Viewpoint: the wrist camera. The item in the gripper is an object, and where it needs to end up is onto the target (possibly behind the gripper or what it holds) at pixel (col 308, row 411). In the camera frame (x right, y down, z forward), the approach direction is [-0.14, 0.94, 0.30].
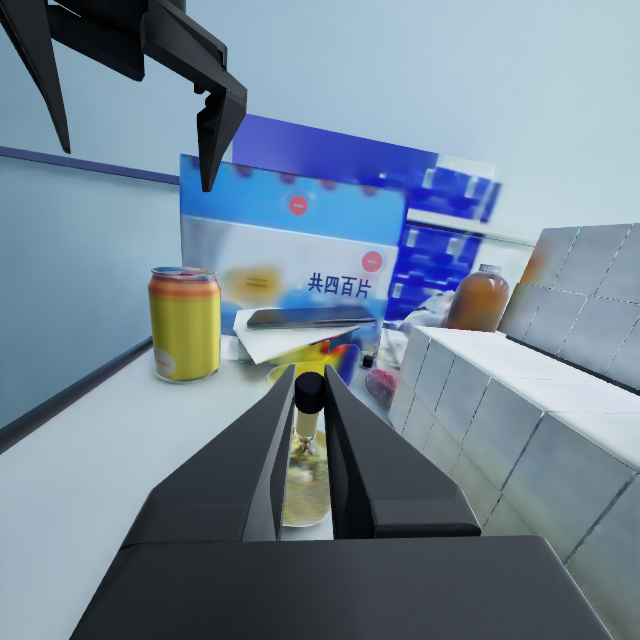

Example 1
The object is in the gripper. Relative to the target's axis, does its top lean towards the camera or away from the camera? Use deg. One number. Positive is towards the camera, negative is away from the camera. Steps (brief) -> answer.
If it were straight, the object would be seen about 53° from end-on
It's seen about 39° from end-on
Its top leans 53 - 39 = 14° towards the camera, so its bottom points away from the camera
Final answer: +14

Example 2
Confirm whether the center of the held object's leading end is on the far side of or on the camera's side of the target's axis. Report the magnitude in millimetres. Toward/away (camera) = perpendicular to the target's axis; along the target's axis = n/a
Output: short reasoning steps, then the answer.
Bottom at [310, 401], target at [308, 411]
Gap along the axis ≈ 9.7 mm
Pushed straight on, it lands at [307, 417]
Its miss has a component of 6.8 px towards the camera
Scale that way ≈ 1.35 px/mm
Offset = 6.8 / 1.35 = 5.0 mm
Final answer: 5.0 mm to the camera's side

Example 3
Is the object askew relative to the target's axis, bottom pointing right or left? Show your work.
Bottom at [310, 401]
10 mm back along its center line: [310, 387]
If it were straight, that would be at [312, 384]
The difference has a component of 1.7 px left
At about 2.09 px/mm, that's 1.7 / 2.09 = 0.8 mm
Its top leans asin(0.8 / 10) = 5° that way, so its bottom points right
Final answer: right

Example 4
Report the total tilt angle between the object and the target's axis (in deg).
14
